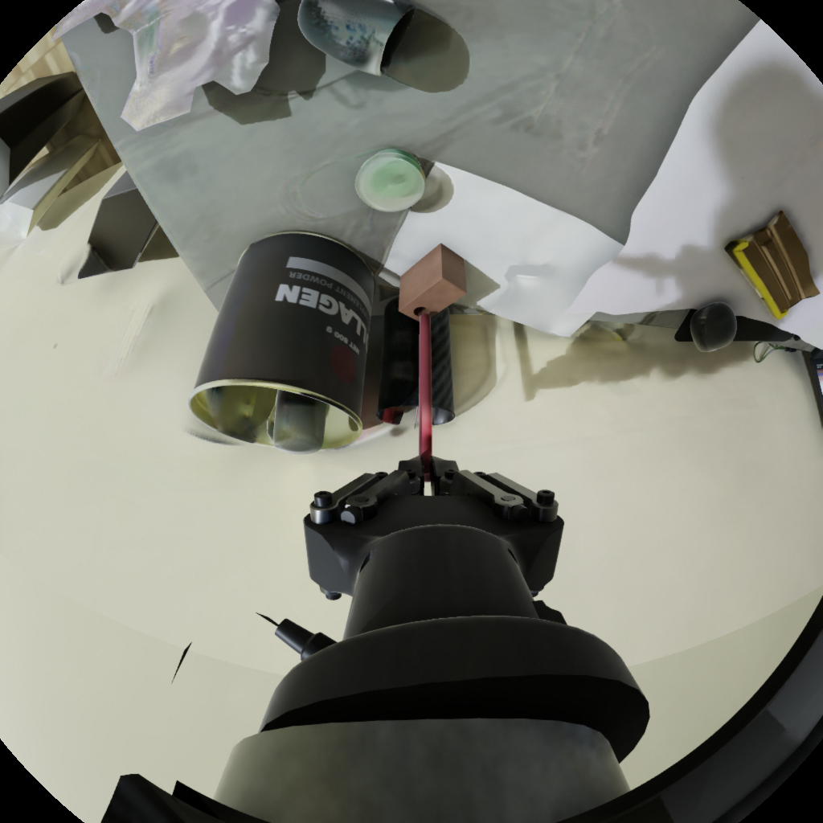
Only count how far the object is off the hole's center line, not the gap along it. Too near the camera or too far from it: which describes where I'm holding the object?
Too near the camera.
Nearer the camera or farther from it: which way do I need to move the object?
Farther from it.
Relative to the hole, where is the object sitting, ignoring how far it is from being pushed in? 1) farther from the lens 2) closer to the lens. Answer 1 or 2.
2
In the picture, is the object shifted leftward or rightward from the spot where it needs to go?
It's shifted rightward.
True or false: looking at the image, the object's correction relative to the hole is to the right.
False
